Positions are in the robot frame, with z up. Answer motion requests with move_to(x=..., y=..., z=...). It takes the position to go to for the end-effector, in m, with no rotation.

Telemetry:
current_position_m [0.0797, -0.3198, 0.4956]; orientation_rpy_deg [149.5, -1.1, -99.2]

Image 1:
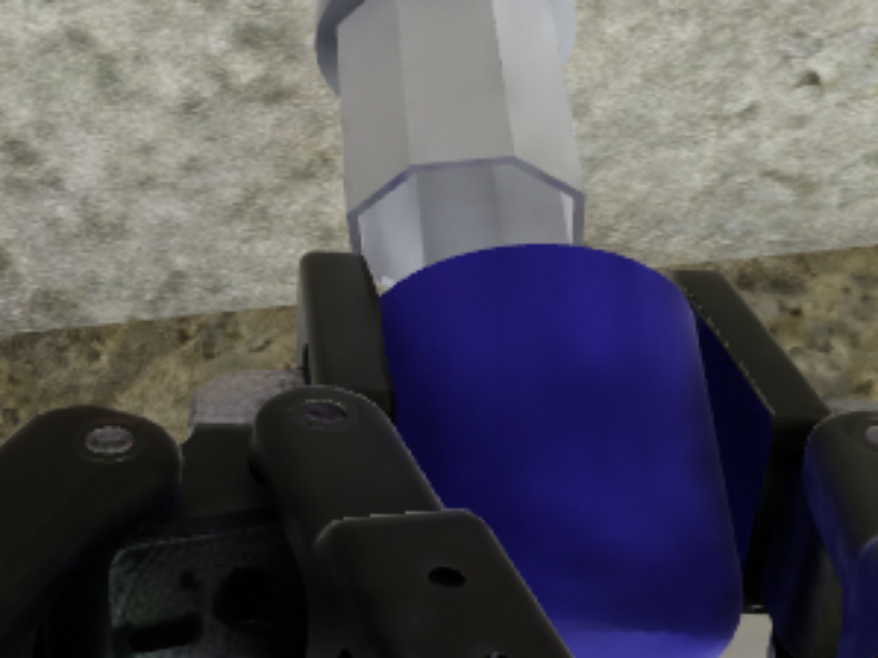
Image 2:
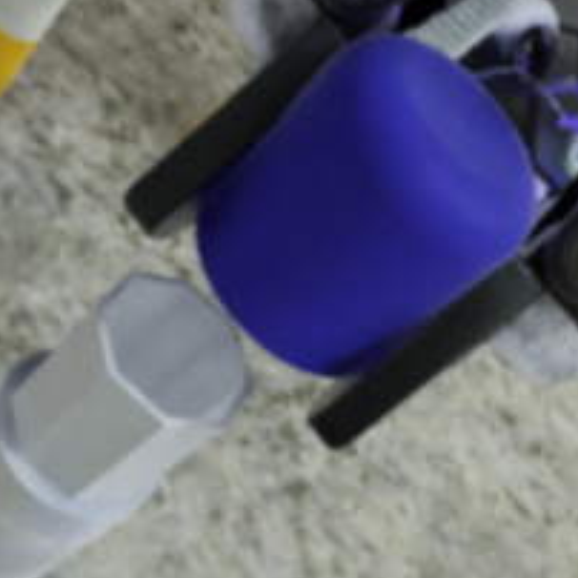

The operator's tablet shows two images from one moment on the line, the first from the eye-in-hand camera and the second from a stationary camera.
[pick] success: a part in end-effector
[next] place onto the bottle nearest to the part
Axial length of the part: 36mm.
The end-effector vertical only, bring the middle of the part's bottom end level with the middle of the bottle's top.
move_to(x=0.0797, y=-0.3198, z=0.4743)
